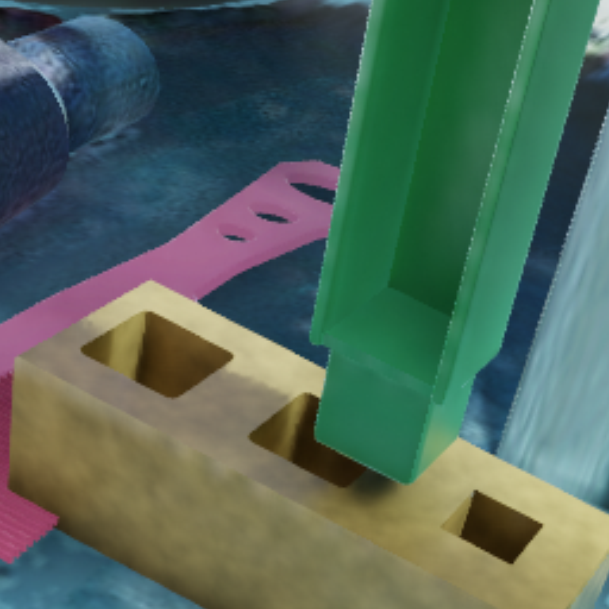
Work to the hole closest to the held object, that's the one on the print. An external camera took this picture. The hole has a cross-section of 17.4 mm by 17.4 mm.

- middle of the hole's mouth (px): [323, 438]
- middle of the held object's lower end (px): [386, 441]
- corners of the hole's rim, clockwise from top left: [244, 437], [304, 390], [399, 439], [344, 490]
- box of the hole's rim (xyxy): [244, 390, 399, 490]
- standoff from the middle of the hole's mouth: 5.8 mm
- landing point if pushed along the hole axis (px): [378, 470]
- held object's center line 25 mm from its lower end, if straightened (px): [422, 300]
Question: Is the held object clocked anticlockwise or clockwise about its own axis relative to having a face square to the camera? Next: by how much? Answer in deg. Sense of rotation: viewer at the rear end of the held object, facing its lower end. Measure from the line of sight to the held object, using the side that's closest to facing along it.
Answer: clockwise, 21 degrees
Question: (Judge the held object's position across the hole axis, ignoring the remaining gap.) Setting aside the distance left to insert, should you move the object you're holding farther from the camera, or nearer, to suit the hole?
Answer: Farther
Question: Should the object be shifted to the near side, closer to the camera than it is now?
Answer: No
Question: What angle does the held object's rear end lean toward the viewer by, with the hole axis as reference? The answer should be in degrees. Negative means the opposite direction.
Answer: 0
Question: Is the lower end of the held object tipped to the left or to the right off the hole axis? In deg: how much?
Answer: right, 1 degree
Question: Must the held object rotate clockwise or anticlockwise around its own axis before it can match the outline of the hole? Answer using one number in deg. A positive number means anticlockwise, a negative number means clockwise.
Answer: 0
